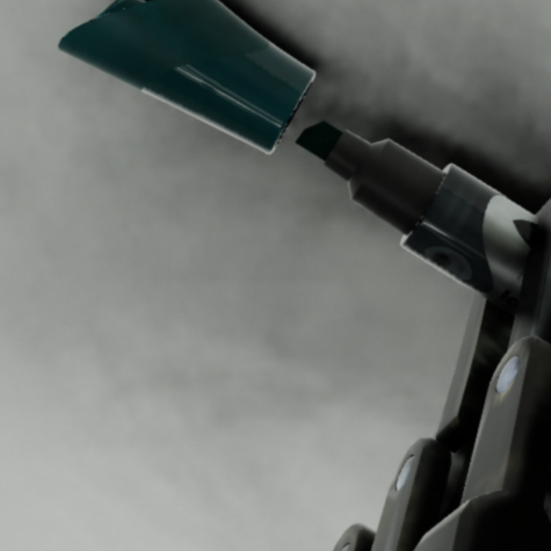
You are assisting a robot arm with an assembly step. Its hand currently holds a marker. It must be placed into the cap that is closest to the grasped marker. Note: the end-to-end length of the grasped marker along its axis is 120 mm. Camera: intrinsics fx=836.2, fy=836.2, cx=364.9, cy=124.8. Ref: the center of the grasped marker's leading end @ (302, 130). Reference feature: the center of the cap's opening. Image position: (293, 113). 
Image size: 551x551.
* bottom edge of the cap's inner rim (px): (274, 148)
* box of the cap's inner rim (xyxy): [274, 79, 312, 147]
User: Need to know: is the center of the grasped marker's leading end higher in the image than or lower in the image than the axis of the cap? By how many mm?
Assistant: 1.8 mm lower
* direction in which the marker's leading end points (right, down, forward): [-0.85, -0.53, 0.01]
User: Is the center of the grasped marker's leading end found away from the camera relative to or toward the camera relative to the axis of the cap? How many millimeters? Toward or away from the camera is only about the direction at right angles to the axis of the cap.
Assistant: Can't tell exactly from this view: probably between 15.0 mm toward and 10.0 mm away. A closer look or another angle would help.
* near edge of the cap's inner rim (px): (292, 112)
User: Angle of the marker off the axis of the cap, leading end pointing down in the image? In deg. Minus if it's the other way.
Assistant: -3
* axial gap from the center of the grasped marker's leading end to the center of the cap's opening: 2.8 mm
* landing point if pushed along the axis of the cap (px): (288, 122)
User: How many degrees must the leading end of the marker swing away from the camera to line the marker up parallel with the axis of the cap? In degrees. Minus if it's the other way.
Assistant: -3
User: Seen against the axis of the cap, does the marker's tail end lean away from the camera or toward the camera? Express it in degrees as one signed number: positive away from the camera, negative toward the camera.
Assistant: -3
